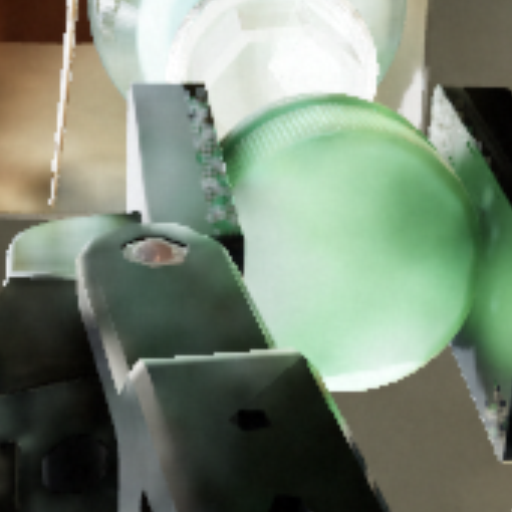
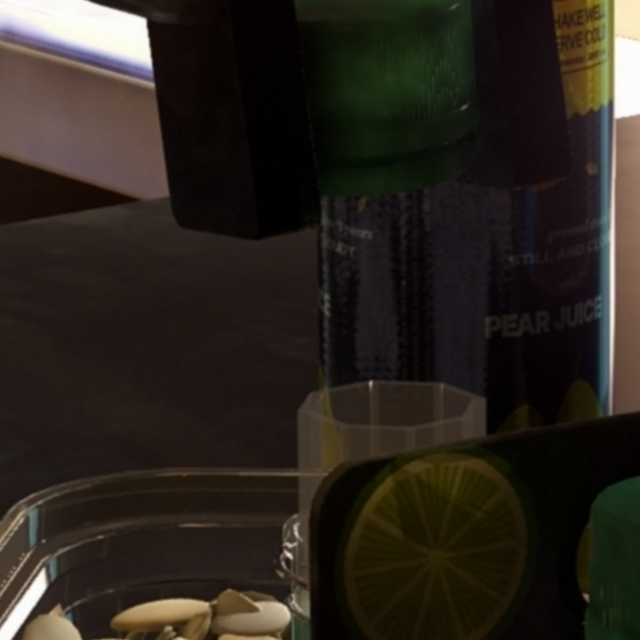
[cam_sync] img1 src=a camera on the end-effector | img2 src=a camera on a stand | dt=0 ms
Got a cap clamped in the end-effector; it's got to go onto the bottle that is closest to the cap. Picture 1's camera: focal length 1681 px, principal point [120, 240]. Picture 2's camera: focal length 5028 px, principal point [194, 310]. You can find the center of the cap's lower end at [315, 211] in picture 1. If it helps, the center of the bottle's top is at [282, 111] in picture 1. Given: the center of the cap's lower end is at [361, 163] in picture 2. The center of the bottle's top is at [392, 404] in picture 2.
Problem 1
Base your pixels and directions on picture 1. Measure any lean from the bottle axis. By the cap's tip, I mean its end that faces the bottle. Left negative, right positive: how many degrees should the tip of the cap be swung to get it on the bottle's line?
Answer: 5°
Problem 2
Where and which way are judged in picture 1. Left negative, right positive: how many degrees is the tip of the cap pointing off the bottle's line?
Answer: -5°
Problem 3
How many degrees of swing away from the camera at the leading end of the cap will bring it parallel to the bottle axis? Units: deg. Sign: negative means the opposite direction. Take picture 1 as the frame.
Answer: -1
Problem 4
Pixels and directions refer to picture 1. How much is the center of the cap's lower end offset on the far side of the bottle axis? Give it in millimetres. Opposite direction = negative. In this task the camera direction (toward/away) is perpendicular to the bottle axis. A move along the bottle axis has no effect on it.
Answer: 3.9
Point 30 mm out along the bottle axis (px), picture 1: [305, 187]
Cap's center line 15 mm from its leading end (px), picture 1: [342, 254]
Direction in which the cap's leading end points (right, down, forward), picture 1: [-0.05, -0.28, 0.96]
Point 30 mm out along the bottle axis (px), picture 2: [389, 136]
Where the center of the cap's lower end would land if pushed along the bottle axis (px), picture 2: [364, 399]
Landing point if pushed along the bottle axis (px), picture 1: [293, 141]
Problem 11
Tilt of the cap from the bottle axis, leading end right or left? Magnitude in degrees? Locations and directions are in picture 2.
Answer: Right, 2°
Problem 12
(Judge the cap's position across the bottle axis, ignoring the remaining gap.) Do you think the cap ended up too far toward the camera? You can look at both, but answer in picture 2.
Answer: No
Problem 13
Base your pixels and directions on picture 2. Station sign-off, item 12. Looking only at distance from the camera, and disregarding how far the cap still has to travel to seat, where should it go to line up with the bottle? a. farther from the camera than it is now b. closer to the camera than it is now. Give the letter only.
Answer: b
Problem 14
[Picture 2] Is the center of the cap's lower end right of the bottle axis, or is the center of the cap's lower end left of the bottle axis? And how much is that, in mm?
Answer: Left, 3.0 mm
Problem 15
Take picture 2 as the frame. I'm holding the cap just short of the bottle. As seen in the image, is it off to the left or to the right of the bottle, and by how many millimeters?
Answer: To the left, 3.0 mm
